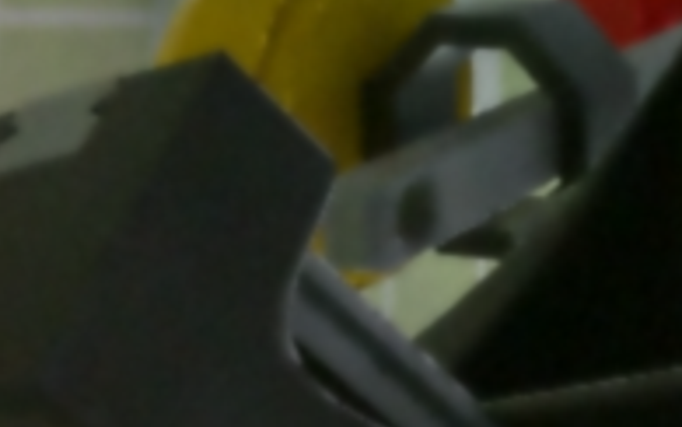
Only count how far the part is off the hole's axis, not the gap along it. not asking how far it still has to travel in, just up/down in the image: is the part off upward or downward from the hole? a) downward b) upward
a
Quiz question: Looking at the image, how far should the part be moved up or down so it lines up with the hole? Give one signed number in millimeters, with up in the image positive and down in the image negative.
+2 mm
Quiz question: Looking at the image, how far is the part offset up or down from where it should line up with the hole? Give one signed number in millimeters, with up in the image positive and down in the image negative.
-2 mm
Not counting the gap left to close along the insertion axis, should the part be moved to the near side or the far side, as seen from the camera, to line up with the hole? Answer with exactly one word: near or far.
near
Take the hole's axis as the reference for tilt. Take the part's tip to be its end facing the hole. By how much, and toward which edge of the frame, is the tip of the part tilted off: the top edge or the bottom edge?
27.8° toward the bottom edge
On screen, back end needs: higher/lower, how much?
Lower, 27.8°
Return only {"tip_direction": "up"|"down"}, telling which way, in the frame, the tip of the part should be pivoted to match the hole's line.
{"tip_direction": "up"}
